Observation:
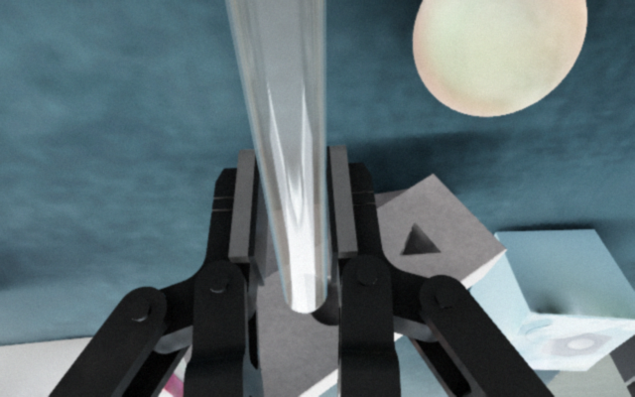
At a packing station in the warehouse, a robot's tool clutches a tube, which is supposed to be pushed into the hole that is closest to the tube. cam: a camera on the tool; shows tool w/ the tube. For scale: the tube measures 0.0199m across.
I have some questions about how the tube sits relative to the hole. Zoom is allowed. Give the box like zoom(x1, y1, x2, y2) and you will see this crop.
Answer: zoom(190, 180, 380, 370)
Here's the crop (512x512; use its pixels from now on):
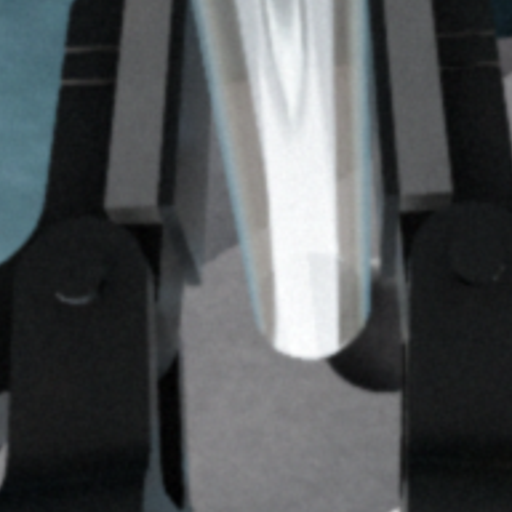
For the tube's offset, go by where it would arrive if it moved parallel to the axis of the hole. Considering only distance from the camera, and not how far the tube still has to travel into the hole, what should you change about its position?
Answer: Move it closer to the camera
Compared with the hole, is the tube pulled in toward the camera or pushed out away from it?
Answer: Pushed out
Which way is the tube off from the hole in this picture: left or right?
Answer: left
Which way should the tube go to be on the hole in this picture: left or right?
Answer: right
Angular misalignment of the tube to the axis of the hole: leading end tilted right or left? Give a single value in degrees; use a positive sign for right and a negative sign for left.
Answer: -4
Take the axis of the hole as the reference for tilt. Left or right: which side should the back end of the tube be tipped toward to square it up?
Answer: Left
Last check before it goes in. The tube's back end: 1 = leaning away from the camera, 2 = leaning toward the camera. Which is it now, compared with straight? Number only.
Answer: 1
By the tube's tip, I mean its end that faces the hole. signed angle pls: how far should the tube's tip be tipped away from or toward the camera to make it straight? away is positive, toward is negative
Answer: +7°
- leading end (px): [311, 302]
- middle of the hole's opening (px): [384, 323]
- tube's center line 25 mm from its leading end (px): [304, 231]
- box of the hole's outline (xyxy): [316, 257, 452, 392]
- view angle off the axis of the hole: 16°
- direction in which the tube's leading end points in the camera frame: [0.02, 0.61, 0.79]
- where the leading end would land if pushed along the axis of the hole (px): [315, 316]
